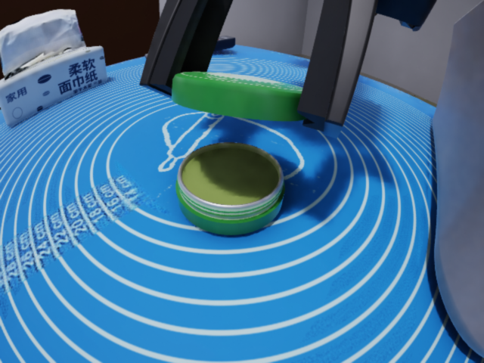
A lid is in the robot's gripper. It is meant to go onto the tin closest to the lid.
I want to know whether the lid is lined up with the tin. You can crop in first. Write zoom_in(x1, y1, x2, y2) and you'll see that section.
zoom_in(110, 30, 320, 240)
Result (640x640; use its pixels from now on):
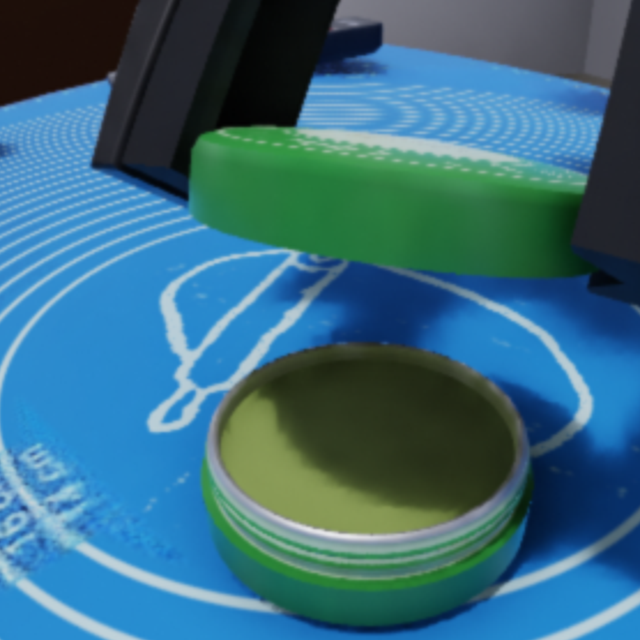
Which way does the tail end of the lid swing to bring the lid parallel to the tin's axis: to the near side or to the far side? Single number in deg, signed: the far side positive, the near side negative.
-11
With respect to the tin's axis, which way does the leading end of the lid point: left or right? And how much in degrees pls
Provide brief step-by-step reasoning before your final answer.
Leading end at [398, 221]
10 mm back along its center line: [410, 134]
If it were straight, that would be at [402, 136]
The difference has a component of 7.9 px right
At about 9.34 px/mm, that's 7.9 / 9.34 = 0.8 mm
Its tail end leans asin(0.8 / 10) = 5° that way, so its leading end points left
So: 5 deg left
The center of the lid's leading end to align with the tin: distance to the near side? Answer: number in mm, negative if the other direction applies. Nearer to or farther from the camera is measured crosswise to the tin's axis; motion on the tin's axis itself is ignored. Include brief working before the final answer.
Leading end at [398, 221], tin at [368, 422]
Gap along the axis ≈ 25.3 mm
Pushed straight on, it lands at [388, 405]
Its miss has a component of 18.2 px to the far side
Scale that way ≈ 4.64 px/mm
Offset = 18.2 / 4.64 = 3.9 mm
So: 3.9
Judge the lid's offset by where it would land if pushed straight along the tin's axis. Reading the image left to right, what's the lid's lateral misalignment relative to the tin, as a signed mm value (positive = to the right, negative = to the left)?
+2.5 mm
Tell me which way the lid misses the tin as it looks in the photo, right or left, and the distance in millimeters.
Right, 2.5 millimeters
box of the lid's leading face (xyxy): [187, 188, 603, 280]
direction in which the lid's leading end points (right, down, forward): [-0.13, 0.87, 0.48]
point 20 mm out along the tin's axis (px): [372, 278]
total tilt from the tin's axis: 12 deg
